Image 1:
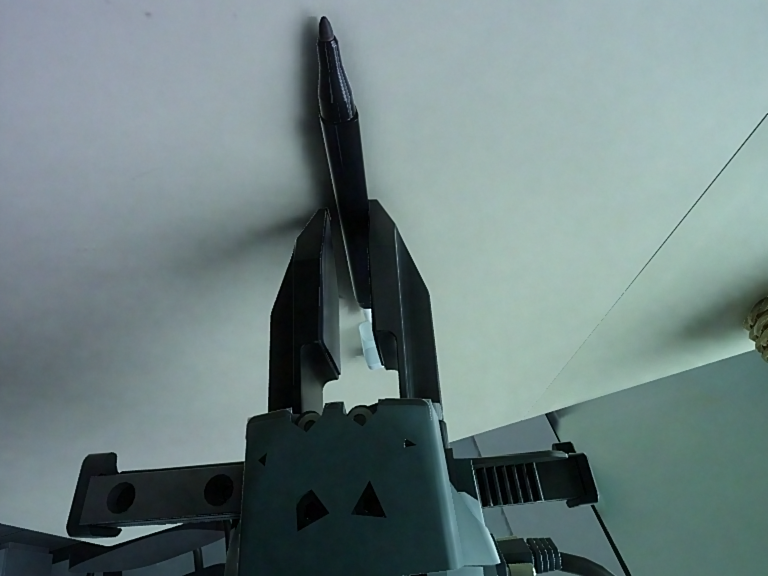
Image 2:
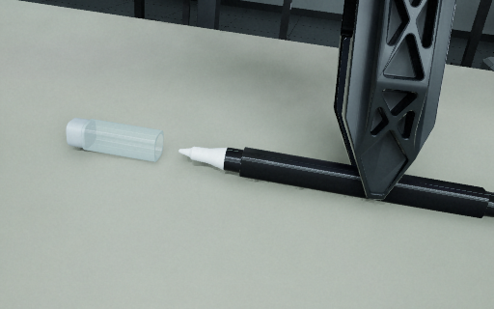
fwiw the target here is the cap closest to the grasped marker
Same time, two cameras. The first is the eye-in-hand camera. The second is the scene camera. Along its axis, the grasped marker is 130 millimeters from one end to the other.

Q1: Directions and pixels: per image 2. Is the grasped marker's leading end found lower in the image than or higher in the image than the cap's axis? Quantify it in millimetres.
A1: 0 mm
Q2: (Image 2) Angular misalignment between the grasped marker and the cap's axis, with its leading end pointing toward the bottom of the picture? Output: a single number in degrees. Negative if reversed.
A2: 0
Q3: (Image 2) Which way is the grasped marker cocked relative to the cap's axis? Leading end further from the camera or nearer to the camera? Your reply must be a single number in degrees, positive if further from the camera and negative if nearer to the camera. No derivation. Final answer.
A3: -1
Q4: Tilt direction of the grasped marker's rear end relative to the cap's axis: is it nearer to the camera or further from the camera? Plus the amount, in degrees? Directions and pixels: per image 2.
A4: 1° further
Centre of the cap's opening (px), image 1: (371, 330)
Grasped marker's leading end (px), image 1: (370, 321)
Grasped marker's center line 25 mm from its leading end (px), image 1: (366, 290)
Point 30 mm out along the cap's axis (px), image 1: (366, 294)
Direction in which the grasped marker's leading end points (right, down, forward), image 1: [0.05, 0.56, 0.83]
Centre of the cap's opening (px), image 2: (159, 146)
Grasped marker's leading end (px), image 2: (178, 150)
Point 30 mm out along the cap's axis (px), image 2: (240, 159)
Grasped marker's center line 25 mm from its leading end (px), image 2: (246, 162)
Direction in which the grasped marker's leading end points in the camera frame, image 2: [-0.98, -0.17, 0.07]
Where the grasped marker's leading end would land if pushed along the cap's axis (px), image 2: (158, 147)
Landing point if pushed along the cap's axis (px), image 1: (371, 329)
